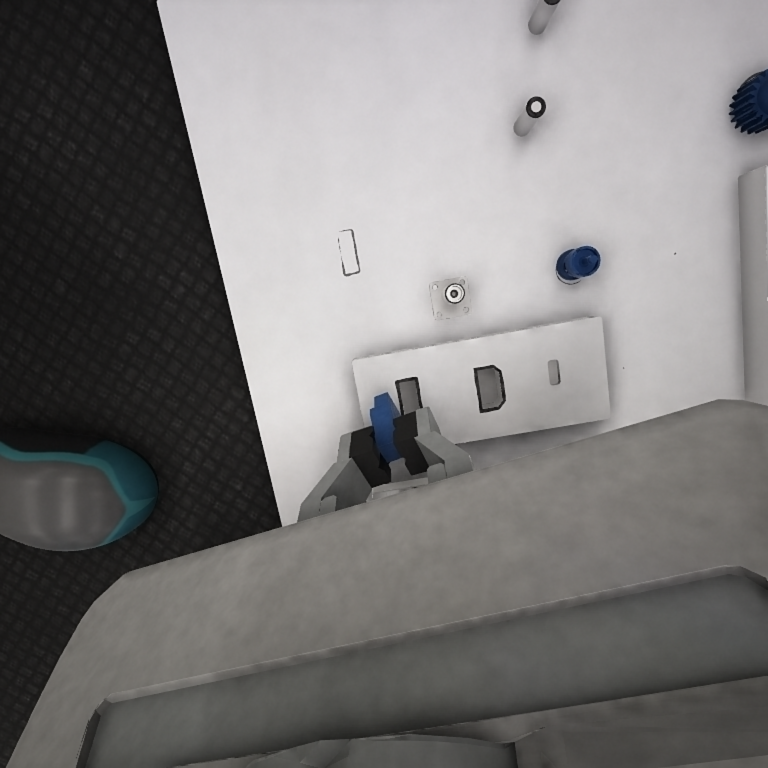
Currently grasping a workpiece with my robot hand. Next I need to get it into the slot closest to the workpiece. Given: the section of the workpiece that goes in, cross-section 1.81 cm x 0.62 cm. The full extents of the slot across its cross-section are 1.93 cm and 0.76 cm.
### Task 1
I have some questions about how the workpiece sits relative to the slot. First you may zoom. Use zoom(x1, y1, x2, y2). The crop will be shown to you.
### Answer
zoom(320, 380, 430, 490)
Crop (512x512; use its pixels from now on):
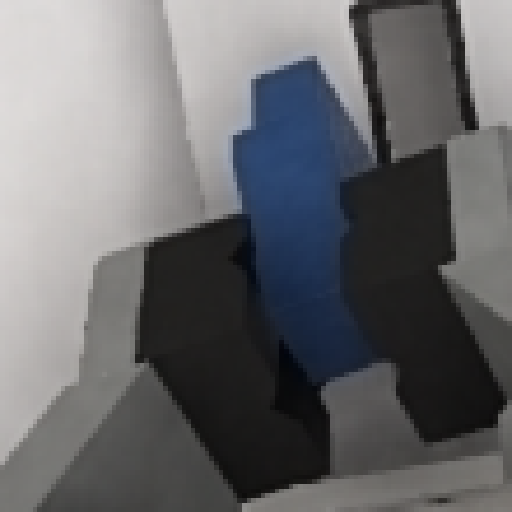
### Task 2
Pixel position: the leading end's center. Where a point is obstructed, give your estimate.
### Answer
(324, 135)
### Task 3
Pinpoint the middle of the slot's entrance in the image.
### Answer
(420, 100)
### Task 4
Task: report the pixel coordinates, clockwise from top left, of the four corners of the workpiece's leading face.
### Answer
(251, 78), (314, 54), (392, 190), (333, 211)
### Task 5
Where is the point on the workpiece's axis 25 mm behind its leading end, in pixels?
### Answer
(336, 331)
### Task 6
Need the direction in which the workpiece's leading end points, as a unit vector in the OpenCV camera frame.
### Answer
[-0.03, -0.60, 0.80]
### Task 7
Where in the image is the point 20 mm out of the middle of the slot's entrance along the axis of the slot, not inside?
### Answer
(429, 149)
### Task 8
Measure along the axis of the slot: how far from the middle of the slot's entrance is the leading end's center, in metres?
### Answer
Can't tell exactly from nearly end-on: about 0.008 to 0.028 m. A look from the side would settle it.
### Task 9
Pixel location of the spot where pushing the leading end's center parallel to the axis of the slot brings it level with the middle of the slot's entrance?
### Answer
(325, 107)
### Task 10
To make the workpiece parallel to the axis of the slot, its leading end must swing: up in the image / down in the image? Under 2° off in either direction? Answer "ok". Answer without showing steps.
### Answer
Down
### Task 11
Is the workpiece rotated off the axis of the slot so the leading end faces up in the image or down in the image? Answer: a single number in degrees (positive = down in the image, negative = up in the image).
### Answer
-26.6
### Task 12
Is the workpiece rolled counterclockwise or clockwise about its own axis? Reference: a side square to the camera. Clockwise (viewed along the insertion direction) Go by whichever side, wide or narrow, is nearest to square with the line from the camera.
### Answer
Counterclockwise
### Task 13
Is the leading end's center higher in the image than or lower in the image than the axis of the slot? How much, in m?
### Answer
Lower, 0.001 m
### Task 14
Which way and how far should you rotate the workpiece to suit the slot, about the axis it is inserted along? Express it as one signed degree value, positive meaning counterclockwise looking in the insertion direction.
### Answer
-14.9°
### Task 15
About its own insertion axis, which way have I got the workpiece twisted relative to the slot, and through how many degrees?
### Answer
Counterclockwise, through 14.9 degrees.
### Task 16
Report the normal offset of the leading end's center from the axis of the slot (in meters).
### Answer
0.009 m
